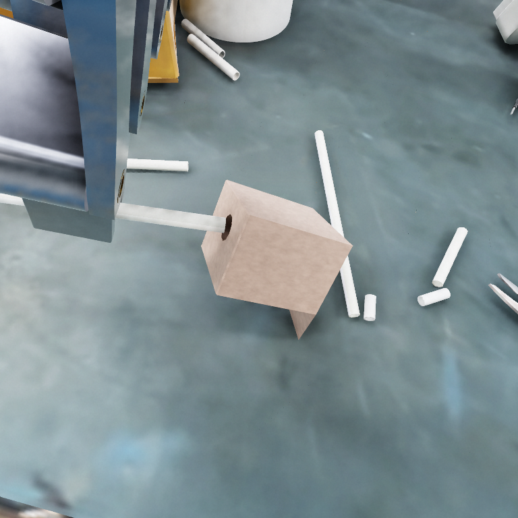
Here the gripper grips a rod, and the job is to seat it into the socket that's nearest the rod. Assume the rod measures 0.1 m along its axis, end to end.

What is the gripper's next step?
Tilt the rod's tail end 7.6 degrees up in the image and 13.7 degrees toward the camera, pivoting on its leading end. Then slide it straight in.

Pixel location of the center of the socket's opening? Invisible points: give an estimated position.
(226, 227)

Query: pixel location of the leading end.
(224, 225)

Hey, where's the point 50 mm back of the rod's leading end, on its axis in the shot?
(72, 204)

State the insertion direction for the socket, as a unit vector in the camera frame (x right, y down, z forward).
[0.89, 0.22, 0.40]

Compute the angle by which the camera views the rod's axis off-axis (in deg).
86.2 degrees

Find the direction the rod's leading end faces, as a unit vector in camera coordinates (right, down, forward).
[0.98, 0.12, 0.16]

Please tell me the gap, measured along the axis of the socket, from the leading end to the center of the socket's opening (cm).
0.08 cm

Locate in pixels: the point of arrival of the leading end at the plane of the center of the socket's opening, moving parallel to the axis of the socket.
(227, 226)

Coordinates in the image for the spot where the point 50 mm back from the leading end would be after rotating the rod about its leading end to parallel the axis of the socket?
(68, 181)

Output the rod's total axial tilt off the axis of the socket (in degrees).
15.6 degrees

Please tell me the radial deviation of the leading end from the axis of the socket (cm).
0.05 cm
